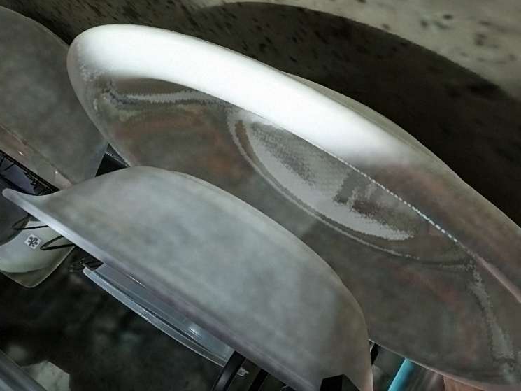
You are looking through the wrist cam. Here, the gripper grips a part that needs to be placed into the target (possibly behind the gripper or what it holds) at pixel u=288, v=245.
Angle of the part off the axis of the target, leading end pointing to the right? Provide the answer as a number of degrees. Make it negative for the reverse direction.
-1
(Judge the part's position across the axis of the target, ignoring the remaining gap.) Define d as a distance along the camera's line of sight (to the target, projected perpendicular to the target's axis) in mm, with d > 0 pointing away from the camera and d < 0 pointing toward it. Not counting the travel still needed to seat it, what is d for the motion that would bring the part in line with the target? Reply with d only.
-15.6
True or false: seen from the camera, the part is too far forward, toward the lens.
False
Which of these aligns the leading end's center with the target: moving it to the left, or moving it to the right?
Right
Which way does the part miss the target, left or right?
left
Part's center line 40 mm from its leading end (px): [200, 313]
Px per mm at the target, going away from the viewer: 0.6
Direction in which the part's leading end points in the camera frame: [0.54, -0.80, 0.27]
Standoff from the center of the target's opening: 2.2 mm
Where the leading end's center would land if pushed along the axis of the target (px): [253, 231]
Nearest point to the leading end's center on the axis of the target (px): [286, 249]
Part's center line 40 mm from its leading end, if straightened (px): [198, 312]
